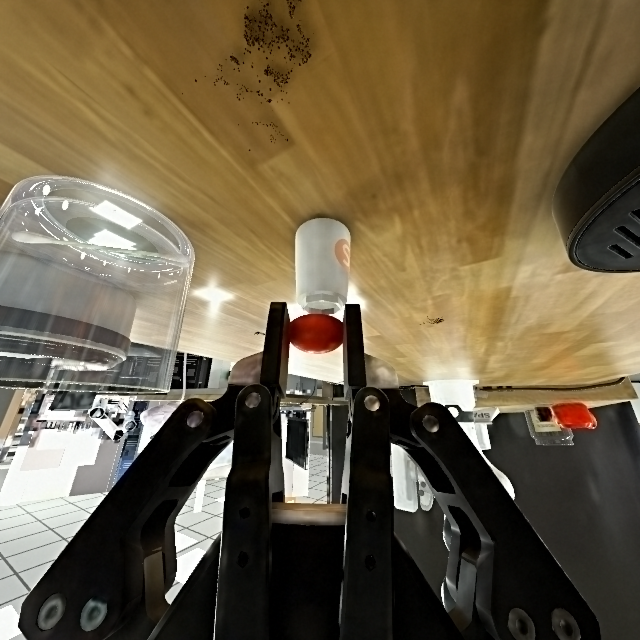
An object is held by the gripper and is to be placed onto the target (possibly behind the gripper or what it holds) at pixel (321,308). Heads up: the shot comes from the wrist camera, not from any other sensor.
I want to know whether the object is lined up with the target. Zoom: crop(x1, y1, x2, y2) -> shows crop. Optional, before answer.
crop(260, 280, 380, 400)
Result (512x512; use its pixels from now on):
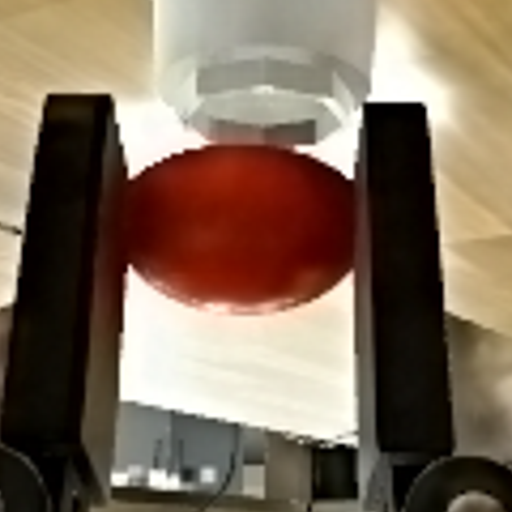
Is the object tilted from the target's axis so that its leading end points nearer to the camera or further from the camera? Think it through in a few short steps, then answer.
If it were straight, the object would be seen about 73° from end-on
It's seen about 58° from end-on
Its rear end leans 73 - 58 = 15° nearer to the camera, so its leading end points further from the camera
So: further
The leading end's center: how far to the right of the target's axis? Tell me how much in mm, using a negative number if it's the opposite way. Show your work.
Leading end at (242, 212), target at (263, 123)
Gap along the axis ≈ 15.1 mm
Pushed straight on, it lands at (244, 95)
Its miss has a component of 19.6 px to the left
Scale that way ≈ 7.85 px/mm
Offset = 19.6 / 7.85 = 2.5 mm
So: -2.5
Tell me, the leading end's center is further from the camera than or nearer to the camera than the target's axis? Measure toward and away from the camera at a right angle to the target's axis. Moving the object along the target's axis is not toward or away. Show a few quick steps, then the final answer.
Leading end at (242, 212), target at (263, 123)
Gap along the axis ≈ 15.1 mm
Pushed straight on, it lands at (244, 95)
Its miss has a component of 27.6 px nearer to the camera
Scale that way ≈ 3.07 px/mm
Offset = 27.6 / 3.07 = 9.0 mm
So: nearer
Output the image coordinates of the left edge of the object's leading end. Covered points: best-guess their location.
(118, 210)
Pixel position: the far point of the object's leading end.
(241, 271)
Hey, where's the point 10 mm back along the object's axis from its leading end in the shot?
(240, 287)
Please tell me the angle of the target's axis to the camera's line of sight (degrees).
68
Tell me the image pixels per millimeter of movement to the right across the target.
7.6
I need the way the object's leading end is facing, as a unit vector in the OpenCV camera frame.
[0.01, -0.83, 0.56]
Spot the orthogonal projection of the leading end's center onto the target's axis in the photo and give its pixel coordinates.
(262, 234)
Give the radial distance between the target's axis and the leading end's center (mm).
9.3
